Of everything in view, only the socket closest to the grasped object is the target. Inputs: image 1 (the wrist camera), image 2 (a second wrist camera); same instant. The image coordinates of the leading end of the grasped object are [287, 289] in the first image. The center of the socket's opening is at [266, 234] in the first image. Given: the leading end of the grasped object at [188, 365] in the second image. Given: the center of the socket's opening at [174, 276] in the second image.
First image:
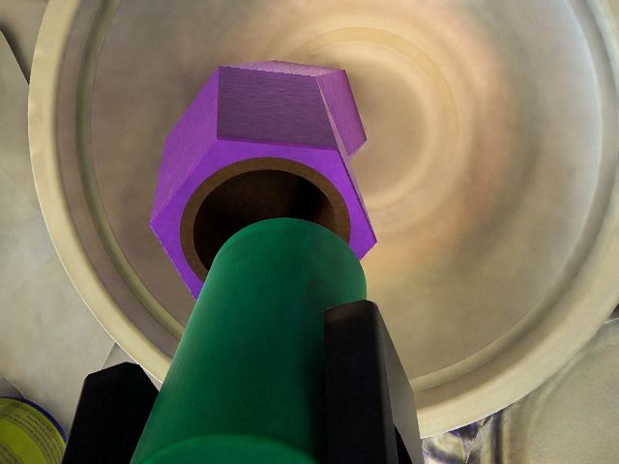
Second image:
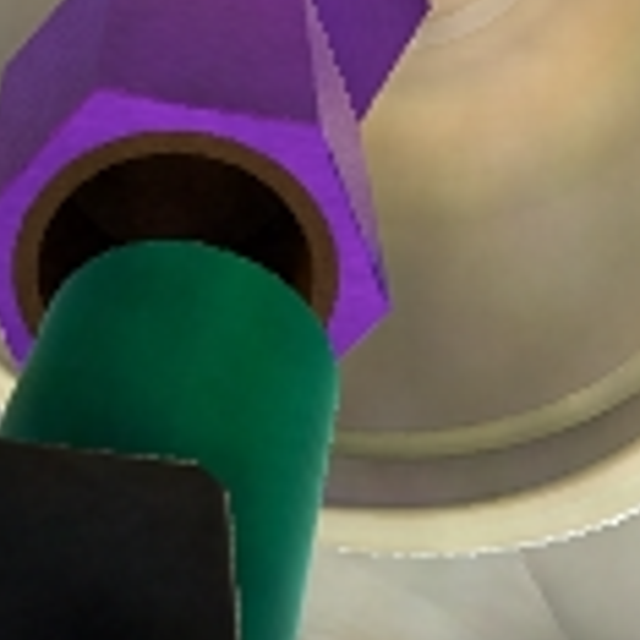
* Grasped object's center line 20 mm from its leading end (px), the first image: [276, 348]
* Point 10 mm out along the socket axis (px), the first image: [268, 260]
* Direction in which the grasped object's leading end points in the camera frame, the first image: [0.06, -0.41, 0.91]
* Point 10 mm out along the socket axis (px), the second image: [172, 329]
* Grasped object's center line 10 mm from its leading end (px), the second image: [168, 434]
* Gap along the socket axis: 20 mm
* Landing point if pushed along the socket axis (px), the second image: [191, 256]
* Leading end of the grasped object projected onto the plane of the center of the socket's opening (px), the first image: [280, 235]
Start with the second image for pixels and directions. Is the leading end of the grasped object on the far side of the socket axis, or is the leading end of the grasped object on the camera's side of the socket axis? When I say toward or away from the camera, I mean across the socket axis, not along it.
Camera's side
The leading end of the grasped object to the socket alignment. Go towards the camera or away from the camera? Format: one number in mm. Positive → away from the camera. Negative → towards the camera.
3
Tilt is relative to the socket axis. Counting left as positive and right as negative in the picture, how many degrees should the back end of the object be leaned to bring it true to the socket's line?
-10.0°
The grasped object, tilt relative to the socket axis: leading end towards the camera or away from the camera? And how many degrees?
4.7° towards
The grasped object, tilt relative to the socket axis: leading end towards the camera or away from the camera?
Towards
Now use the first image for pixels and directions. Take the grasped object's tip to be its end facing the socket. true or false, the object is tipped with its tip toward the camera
false
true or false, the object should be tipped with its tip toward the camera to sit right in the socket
true
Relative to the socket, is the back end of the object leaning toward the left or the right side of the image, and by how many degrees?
Toward the left side, 8.5 degrees
